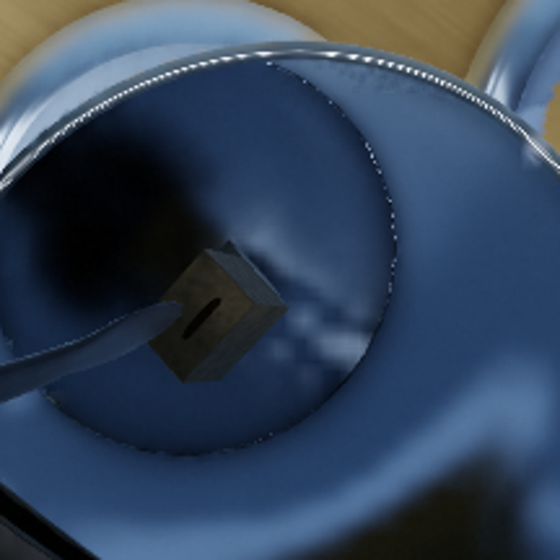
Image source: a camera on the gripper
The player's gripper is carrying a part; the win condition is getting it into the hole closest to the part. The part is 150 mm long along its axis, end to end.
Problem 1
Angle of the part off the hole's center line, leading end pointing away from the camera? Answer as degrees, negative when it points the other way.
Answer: 8.1
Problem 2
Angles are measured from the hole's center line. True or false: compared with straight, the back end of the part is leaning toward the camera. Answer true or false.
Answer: true
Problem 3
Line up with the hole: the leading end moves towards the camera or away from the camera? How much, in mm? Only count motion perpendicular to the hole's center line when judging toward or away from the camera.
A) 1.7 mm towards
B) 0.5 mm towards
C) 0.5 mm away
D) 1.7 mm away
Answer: D
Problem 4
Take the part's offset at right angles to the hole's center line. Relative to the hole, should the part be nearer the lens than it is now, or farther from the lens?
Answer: Farther
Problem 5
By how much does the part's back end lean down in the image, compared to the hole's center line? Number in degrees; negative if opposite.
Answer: 7.7
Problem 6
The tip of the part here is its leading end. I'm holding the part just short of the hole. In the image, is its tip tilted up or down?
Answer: Up
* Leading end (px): (174, 317)
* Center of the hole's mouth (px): (200, 317)
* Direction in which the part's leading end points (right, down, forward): [0.33, -0.21, 0.92]
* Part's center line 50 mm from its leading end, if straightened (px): (61, 309)
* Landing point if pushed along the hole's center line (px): (207, 320)
